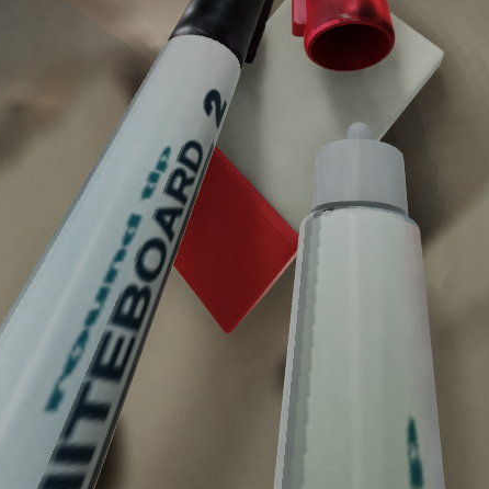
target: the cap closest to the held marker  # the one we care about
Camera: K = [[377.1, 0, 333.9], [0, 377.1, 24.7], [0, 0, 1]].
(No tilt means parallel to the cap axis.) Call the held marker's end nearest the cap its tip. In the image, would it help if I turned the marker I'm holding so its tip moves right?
No

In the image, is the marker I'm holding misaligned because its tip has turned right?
Yes

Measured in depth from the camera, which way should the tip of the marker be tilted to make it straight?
Toward the camera

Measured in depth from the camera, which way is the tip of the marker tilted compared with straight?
Away from the camera
